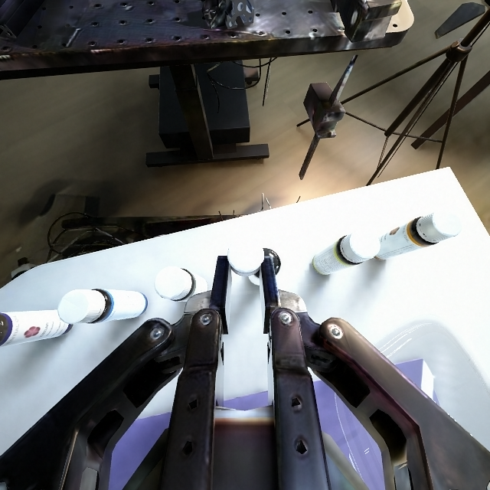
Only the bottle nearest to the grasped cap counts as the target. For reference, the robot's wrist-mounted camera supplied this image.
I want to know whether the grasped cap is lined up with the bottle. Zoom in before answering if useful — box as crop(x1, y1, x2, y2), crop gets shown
crop(210, 210, 320, 320)
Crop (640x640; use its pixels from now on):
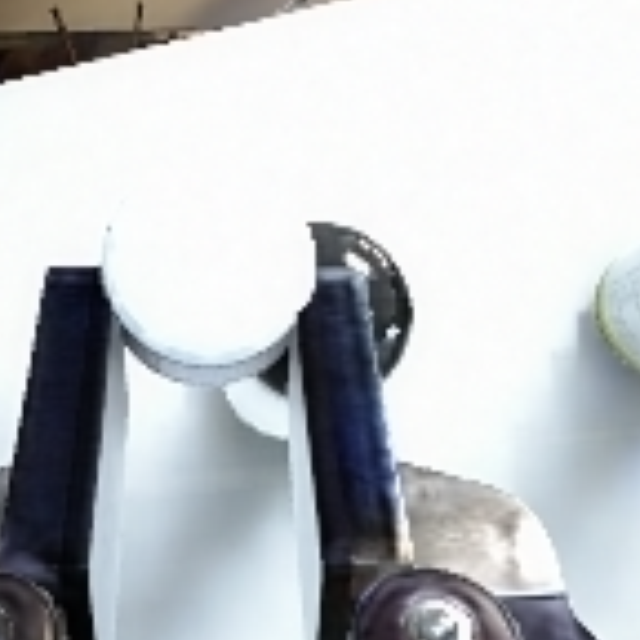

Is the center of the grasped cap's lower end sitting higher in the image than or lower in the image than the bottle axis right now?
lower

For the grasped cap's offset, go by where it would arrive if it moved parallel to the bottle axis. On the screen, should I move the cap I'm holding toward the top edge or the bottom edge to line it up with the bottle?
top

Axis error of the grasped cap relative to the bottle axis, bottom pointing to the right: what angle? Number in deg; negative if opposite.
-1

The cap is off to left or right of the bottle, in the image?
Left

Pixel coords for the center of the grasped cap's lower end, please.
(206, 287)

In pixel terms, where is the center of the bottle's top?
(327, 298)

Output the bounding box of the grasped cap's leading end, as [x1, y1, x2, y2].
[107, 191, 306, 387]

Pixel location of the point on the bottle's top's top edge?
(325, 232)

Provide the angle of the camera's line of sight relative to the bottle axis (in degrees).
12°

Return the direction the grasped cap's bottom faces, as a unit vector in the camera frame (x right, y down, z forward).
[-0.01, 0.26, 0.97]

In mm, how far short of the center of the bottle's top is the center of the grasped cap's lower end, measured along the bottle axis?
Hard to tell when looking along the axis: about 11 to 26 mm. A look from the side would settle it.

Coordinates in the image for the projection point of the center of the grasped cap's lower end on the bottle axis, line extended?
(341, 272)

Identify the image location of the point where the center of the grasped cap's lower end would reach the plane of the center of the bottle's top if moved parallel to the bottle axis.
(206, 312)

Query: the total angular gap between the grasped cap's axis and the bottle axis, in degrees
1°
